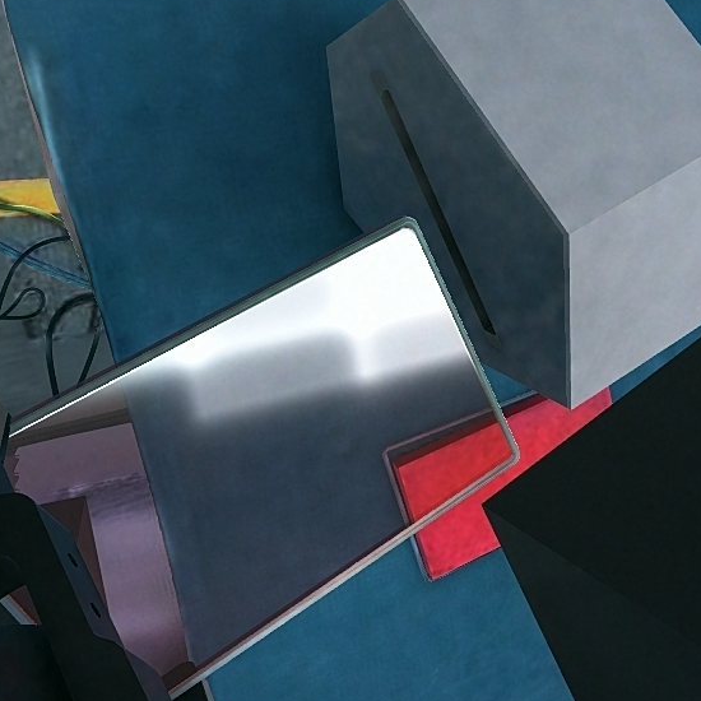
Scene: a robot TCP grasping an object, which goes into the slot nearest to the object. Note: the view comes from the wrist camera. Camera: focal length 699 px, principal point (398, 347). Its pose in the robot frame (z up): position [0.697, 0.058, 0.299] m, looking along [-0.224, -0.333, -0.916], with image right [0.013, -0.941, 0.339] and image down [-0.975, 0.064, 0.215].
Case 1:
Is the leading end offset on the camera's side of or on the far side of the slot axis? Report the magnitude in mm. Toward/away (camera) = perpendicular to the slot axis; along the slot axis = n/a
camera's side, 20.7 mm
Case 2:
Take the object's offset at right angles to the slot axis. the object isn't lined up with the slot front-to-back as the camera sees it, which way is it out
forward, toward the camera
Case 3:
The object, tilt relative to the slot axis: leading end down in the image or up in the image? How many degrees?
0 degrees
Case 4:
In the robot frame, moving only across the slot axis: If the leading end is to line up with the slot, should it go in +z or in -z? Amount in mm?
-z, 29.9 mm
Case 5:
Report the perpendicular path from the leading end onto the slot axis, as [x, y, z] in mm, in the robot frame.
[21.8, 11.3, -29.9]
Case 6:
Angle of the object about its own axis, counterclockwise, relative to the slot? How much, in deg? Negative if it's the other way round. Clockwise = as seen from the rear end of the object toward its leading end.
0
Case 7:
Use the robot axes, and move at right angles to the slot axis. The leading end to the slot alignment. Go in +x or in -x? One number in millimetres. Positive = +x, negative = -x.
+21.8
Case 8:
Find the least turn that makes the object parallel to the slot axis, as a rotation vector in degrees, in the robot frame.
[0, 0, 0]
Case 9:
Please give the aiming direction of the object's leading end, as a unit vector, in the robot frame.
[0.46, -0.89, 0.00]
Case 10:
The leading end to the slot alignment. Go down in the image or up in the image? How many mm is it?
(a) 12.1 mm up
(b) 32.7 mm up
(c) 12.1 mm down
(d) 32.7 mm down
b
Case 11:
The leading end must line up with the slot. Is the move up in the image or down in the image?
up
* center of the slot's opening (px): (440, 220)
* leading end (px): (469, 341)
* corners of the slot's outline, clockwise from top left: (378, 92), (388, 88), (497, 336), (484, 331)
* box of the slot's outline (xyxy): [378, 88, 497, 336]
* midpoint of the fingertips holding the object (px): (67, 566)
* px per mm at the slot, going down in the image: 3.4
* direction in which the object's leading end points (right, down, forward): [0.84, -0.50, 0.19]
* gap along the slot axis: 17.0 mm
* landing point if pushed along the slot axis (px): (521, 308)
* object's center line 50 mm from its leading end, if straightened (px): (303, 442)
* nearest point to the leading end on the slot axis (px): (391, 248)
